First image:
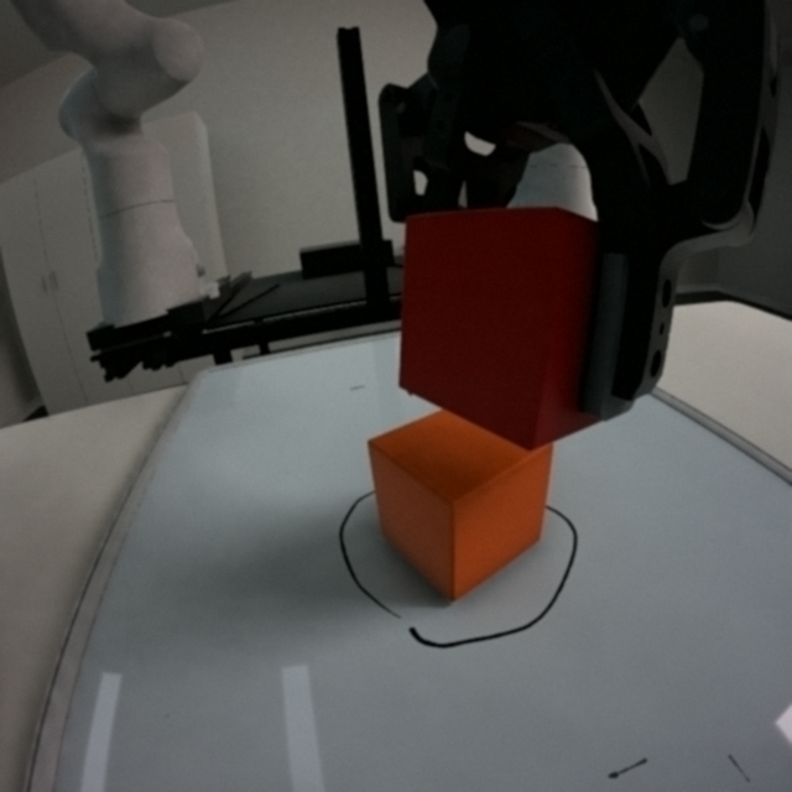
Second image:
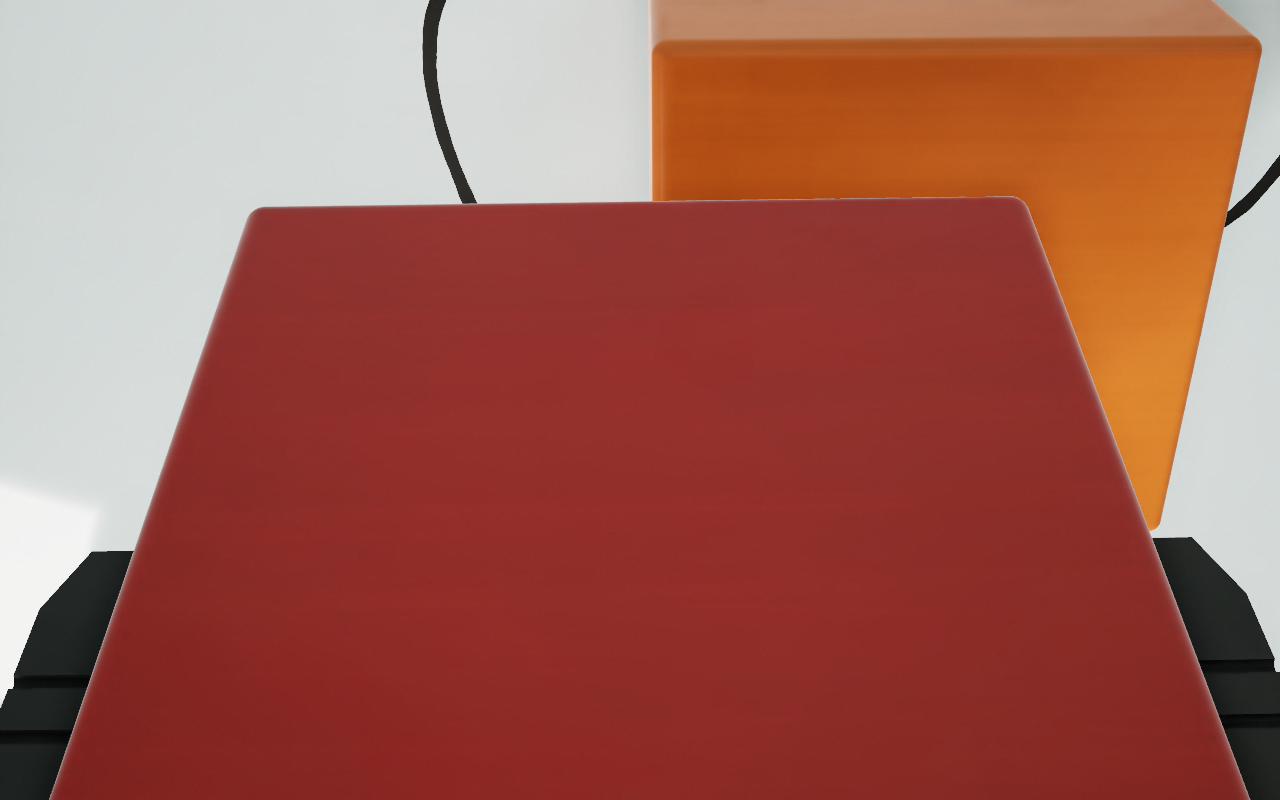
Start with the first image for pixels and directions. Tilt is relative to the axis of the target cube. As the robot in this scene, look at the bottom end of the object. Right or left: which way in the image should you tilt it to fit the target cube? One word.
right
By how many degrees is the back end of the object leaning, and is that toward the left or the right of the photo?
6.7°, toward the right.
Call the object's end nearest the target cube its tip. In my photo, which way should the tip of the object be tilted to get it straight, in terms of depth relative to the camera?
Away from the camera
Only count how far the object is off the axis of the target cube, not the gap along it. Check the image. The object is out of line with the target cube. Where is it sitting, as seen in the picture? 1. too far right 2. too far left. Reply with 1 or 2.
1
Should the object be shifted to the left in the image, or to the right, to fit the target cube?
It should be shifted to the left.
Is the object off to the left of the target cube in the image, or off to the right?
It's off to the right.
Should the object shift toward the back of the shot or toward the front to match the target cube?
Toward the back
